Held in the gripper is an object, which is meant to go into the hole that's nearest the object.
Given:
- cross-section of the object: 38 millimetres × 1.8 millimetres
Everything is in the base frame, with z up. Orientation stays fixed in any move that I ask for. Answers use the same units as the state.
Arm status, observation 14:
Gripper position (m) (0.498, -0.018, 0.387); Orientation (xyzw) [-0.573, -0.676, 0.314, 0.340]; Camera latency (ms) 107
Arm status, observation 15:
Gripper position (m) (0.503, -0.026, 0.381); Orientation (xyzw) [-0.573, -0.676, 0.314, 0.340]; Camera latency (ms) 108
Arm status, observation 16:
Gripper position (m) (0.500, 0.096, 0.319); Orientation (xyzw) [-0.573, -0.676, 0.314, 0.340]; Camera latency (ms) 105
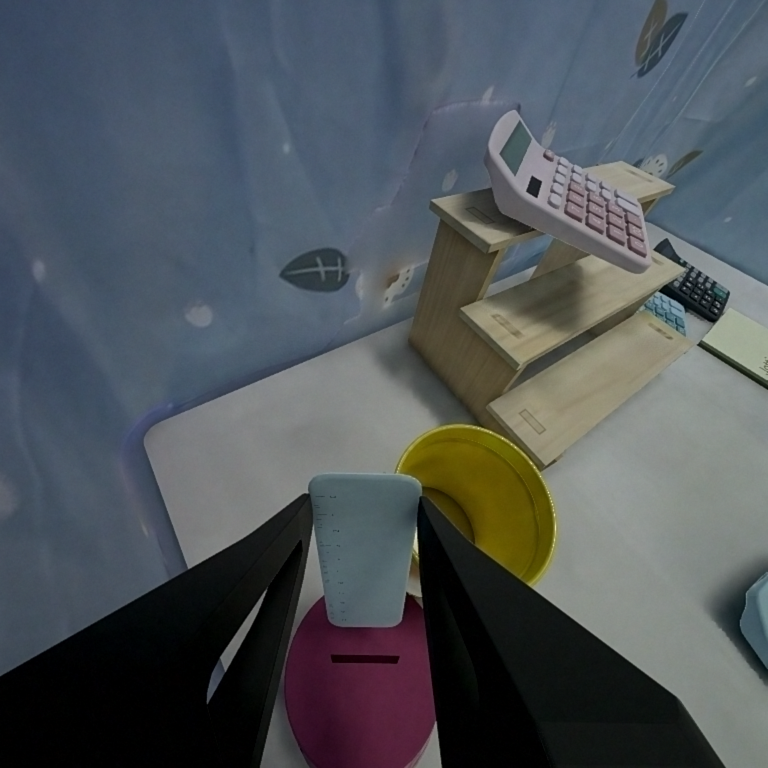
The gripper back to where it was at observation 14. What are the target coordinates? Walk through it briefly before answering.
Now at (0.500, 0.096, 0.319)
Move by (-0.002, -0.114, 0.068)
x: 0.500 - 0.002 = 0.498
y: 0.096 - 0.114 = -0.018
z: 0.319 + 0.068 = 0.387
Final answer: (0.498, -0.018, 0.387)
